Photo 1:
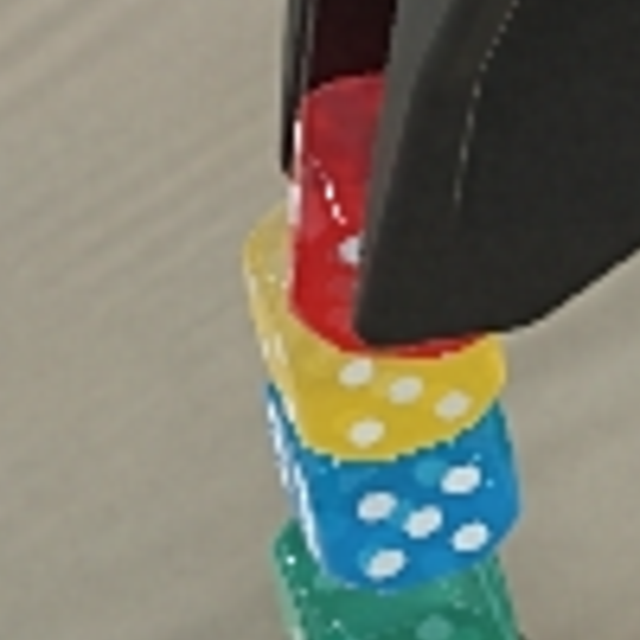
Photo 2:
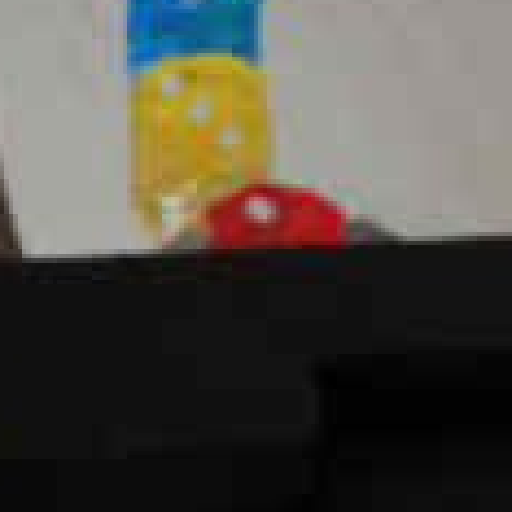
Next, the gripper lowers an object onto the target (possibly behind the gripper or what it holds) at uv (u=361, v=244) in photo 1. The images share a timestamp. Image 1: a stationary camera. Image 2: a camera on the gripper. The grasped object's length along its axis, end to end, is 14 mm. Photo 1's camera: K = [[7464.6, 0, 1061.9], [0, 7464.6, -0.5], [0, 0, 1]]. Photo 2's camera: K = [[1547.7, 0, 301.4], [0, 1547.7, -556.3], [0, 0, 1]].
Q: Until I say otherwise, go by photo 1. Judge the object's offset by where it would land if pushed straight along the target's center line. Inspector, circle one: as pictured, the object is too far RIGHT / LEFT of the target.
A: Right
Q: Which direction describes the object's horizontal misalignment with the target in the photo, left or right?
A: Right
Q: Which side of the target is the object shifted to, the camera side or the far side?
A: The camera side, 6.3 mm.
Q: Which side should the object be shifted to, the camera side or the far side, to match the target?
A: The far side, 6.3 mm.
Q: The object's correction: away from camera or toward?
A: Away from the camera.
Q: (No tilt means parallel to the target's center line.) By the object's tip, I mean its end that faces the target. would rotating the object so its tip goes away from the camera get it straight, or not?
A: yes
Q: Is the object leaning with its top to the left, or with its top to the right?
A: Top to the right
